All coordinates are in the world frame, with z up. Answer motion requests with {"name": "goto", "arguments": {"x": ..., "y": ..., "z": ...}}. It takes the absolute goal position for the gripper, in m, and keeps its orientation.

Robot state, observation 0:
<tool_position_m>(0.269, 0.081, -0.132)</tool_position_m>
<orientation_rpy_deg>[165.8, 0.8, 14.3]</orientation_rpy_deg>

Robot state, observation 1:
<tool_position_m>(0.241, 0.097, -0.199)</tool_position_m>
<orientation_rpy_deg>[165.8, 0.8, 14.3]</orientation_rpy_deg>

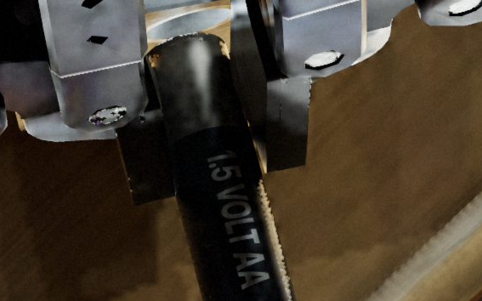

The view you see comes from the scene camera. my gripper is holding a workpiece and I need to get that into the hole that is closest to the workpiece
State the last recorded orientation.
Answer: [165.8, 0.8, 14.3]

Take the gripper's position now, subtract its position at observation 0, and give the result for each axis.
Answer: (-0.028, 0.016, -0.067)

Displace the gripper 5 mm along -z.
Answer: {"name": "goto", "arguments": {"x": 0.241, "y": 0.097, "z": -0.204}}
